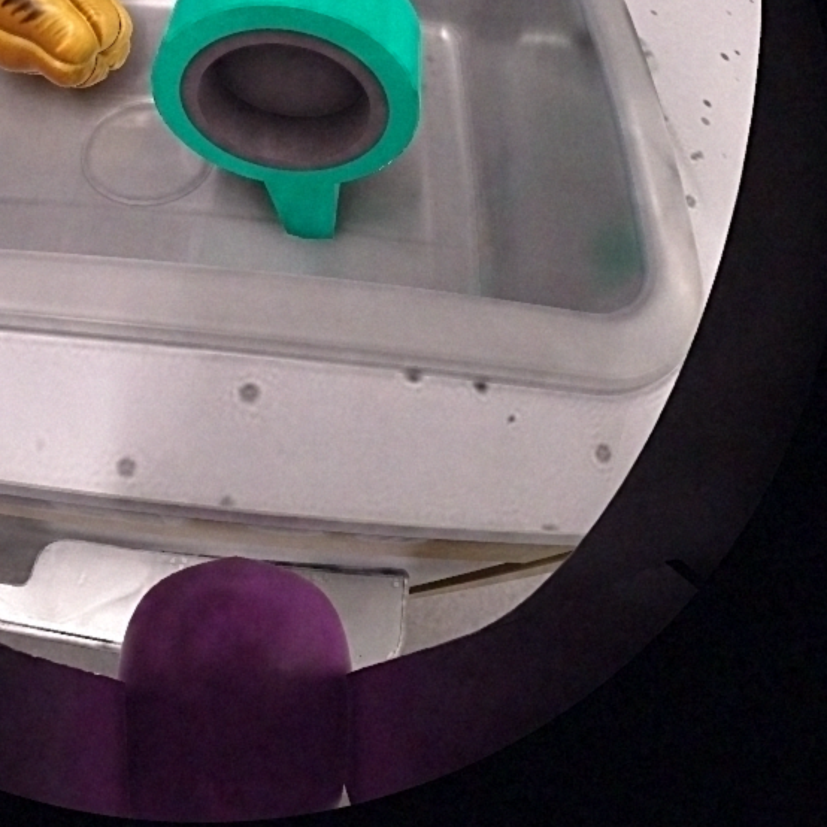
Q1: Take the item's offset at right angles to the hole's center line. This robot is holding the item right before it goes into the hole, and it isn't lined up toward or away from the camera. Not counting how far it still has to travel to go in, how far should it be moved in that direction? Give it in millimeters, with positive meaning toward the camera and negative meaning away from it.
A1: -2.8 mm

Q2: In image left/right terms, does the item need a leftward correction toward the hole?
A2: Yes

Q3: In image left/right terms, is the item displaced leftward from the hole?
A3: No

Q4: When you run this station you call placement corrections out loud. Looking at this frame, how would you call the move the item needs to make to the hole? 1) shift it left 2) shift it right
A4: 1

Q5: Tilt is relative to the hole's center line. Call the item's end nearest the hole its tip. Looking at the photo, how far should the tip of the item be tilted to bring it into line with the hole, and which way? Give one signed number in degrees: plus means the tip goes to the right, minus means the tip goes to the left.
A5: 9°

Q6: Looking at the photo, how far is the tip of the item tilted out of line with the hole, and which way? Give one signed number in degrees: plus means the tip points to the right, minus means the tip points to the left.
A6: -9°

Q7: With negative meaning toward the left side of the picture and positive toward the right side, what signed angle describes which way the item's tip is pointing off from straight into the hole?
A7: -9°

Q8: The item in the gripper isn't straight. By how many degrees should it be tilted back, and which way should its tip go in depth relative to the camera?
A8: 3°, tip toward the camera

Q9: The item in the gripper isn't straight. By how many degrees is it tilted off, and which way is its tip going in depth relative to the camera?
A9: 3°, tip away from the camera

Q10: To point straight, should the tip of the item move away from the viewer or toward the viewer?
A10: toward
